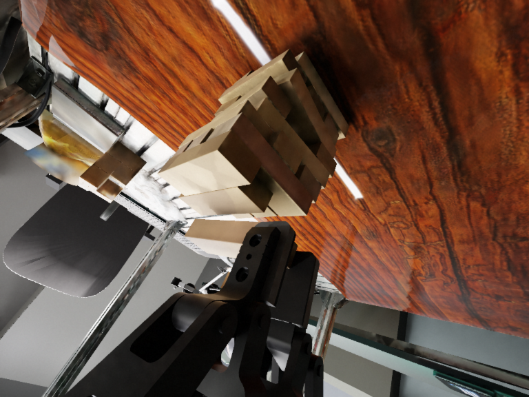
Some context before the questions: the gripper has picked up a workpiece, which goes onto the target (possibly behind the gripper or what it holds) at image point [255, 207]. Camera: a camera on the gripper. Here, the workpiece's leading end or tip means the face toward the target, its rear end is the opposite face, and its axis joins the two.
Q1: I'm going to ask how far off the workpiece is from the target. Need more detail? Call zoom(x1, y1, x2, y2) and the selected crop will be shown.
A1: zoom(190, 130, 330, 270)
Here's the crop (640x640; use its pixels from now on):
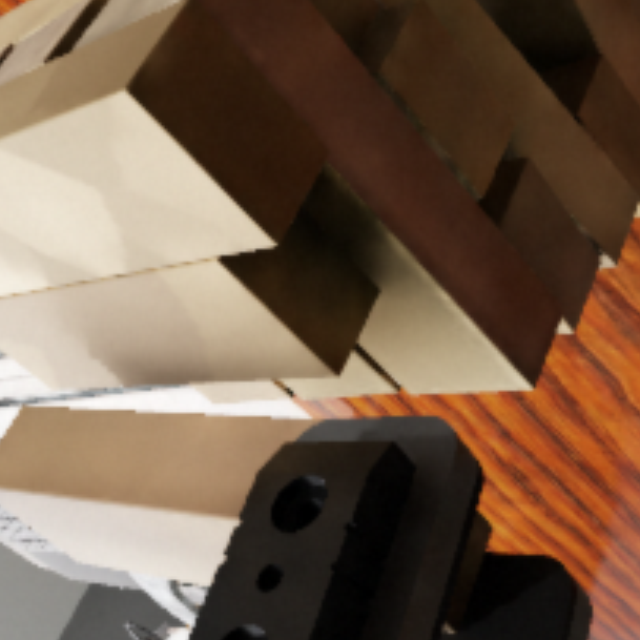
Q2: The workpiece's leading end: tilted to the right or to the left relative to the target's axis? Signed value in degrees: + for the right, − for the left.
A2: -1
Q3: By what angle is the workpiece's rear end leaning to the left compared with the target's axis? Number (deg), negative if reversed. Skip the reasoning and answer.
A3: -1
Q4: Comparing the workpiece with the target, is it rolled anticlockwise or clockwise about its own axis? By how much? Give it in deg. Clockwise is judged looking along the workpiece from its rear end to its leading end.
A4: 5° clockwise
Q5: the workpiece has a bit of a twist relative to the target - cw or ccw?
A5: cw
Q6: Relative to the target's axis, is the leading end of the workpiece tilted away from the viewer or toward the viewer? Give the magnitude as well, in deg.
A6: 1° away
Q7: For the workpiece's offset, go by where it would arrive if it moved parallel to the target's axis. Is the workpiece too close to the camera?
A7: Yes.
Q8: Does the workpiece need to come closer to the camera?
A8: No.
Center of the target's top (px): (299, 355)
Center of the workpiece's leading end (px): (234, 459)
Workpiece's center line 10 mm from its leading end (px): (204, 520)
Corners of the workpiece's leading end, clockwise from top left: (21, 403), (404, 421), (495, 527), (119, 484)
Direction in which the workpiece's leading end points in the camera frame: [0.37, -0.79, 0.49]
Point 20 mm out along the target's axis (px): (246, 459)
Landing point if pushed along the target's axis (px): (304, 322)
